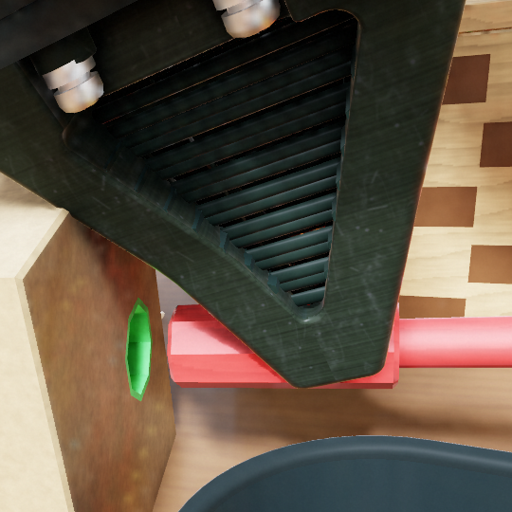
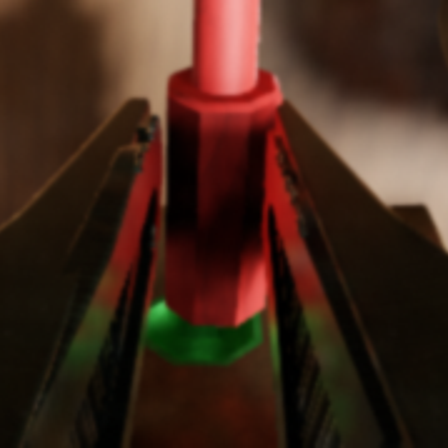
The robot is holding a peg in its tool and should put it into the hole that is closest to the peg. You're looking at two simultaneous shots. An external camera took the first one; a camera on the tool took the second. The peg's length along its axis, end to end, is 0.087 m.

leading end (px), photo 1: (175, 346)
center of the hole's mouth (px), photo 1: (139, 350)
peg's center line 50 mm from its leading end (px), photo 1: (499, 342)
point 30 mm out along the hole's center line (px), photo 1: (311, 352)
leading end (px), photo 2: (214, 298)
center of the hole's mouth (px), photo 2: (200, 324)
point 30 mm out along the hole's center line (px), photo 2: (210, 161)
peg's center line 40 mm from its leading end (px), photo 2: (224, 52)
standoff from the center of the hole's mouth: 0.007 m
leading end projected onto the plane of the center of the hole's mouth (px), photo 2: (211, 333)
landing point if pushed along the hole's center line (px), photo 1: (136, 346)

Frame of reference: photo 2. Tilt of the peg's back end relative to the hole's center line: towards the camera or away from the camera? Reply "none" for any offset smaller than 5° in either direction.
none

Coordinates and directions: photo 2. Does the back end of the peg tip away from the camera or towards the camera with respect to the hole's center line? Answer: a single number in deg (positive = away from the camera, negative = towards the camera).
-1

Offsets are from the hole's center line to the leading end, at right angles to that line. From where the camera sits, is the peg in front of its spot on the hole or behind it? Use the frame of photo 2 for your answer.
in front
